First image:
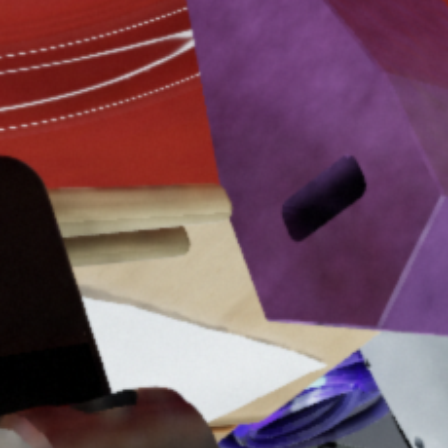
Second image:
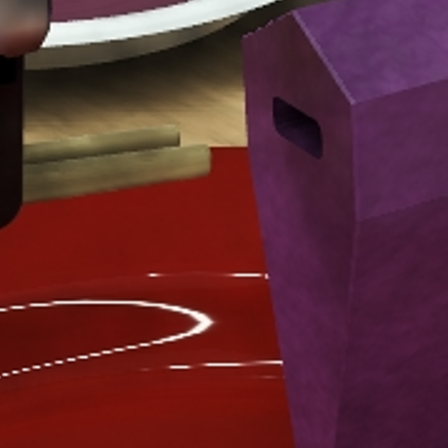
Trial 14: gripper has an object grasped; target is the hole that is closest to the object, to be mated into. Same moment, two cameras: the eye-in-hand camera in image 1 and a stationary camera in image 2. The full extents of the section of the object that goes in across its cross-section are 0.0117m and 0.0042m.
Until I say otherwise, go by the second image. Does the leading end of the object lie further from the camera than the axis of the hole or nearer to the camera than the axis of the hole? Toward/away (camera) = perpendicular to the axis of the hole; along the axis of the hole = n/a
nearer
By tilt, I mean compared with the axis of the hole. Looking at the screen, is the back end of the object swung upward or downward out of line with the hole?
upward
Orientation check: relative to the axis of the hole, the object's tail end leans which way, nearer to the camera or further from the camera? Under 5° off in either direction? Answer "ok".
nearer
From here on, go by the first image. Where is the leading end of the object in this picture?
(199, 220)
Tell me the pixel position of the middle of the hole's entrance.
(322, 198)
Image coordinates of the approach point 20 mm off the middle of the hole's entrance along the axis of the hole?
(205, 178)
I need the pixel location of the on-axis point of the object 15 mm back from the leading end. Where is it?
(100, 227)
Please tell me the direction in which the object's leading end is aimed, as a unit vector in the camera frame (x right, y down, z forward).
[0.75, 0.06, 0.65]
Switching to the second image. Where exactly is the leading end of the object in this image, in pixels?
(189, 150)
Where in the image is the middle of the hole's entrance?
(297, 127)
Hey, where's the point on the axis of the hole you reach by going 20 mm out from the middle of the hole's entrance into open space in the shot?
(168, 162)
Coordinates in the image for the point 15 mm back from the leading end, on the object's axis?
(90, 164)
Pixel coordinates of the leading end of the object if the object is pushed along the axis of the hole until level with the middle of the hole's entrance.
(311, 117)
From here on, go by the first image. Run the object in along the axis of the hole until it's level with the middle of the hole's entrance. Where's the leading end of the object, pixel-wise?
(308, 236)
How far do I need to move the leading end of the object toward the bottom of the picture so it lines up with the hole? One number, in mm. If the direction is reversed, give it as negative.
-4.8
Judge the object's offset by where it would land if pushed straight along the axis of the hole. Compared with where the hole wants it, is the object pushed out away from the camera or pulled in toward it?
Pushed out
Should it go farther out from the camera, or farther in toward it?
Farther in toward the camera, 1.4 mm.
